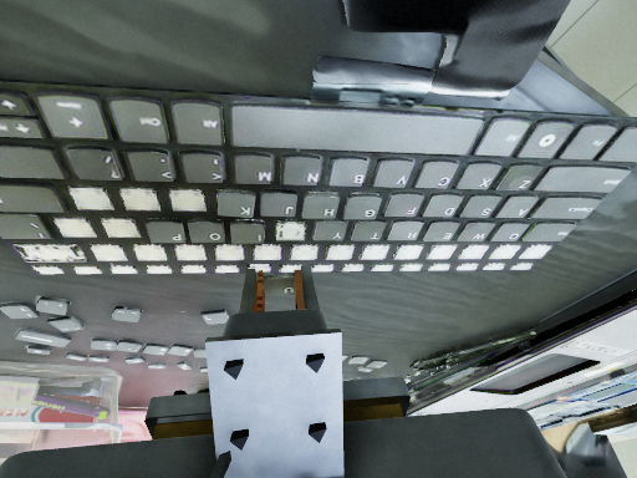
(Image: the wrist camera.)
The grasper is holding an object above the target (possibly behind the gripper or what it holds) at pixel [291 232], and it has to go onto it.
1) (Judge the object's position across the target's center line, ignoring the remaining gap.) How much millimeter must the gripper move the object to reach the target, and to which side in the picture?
7 mm to the right

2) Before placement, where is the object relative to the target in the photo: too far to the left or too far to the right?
It's too far to the left.

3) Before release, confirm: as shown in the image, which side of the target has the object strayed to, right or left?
Left

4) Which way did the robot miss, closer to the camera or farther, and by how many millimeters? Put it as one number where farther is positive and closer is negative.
+5 mm

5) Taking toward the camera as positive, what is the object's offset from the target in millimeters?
-5 mm

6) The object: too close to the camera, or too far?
Too far
